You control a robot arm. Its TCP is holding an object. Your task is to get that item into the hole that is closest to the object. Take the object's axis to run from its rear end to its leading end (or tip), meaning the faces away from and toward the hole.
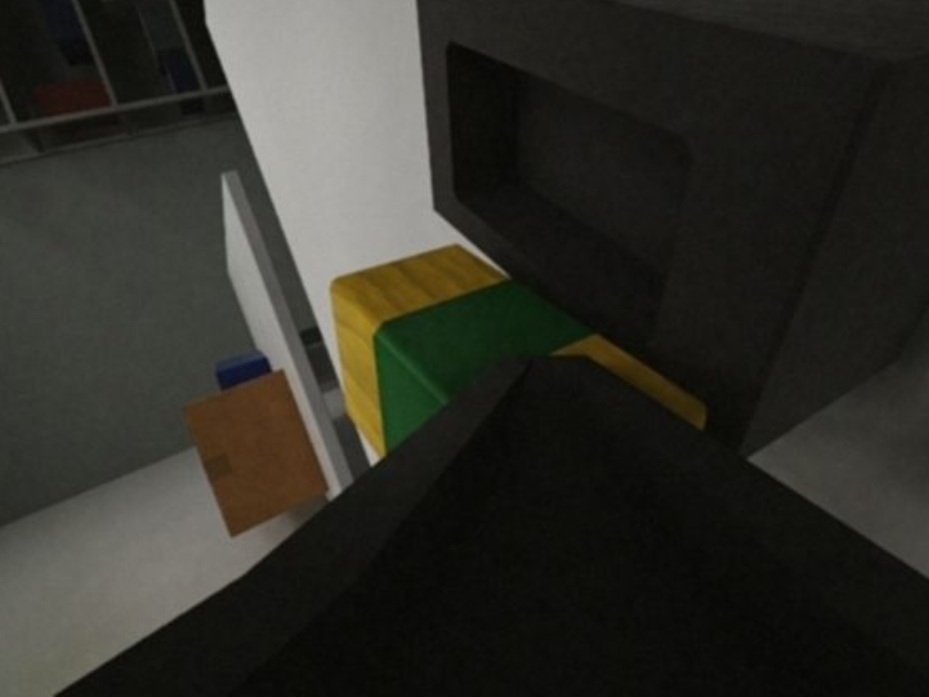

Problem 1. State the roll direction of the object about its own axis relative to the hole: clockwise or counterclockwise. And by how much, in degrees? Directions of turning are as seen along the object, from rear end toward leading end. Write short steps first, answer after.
Across its leading end, its midline runs from (460, 306) to (694, 490)
Matched to the hole, that would run from (460, 296) to (689, 503)
So it's rolled about 5° counterclockwise
Final answer: counterclockwise, 5°
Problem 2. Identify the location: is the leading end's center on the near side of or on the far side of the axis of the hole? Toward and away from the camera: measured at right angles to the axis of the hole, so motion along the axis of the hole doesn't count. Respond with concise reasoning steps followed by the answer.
Leading end at (552, 379), hole at (535, 178)
Gap along the axis ≈ 5.3 mm
Pushed straight in, it lands at (583, 364)
Its miss has a component of 24.6 px to the far side
Scale that way ≈ 3.94 px/mm
Offset = 24.6 / 3.94 = 6.2 mm
Final answer: far side
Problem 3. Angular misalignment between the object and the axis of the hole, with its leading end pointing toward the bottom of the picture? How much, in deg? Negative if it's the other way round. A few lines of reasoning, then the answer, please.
Leading end at (552, 379)
10 mm back along its center line: (493, 406)
If it were straight, that would be at (490, 409)
The difference has a component of 2.4 px toward the top of the picture
At about 7.81 px/mm, that's 2.4 / 7.81 = 0.3 mm
Its rear end leans asin(0.3 / 10) = 2° that way, so its leading end points toward the bottom of the picture
Final answer: 2
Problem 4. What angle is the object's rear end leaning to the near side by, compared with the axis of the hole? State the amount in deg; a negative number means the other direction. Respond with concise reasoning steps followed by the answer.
Leading end at (552, 379)
10 mm back along its center line: (493, 406)
If it were straight, that would be at (490, 409)
The difference has a component of 3.1 px to the near side
At about 3.0 px/mm, that's 3.1 / 3.0 = 1.0 mm
Its rear end leans asin(1.0 / 10) = 6° that way, so its leading end points to the far side
Final answer: 6
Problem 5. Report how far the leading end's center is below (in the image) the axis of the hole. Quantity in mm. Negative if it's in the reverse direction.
25.7
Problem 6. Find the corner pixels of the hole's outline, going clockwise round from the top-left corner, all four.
(444, 38), (696, 141), (650, 355), (453, 197)
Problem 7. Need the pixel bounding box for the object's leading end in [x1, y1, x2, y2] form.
[459, 237, 719, 563]
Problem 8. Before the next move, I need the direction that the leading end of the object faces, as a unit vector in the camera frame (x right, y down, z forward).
[0.83, -0.28, 0.48]
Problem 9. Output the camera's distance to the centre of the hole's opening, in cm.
7.6 cm
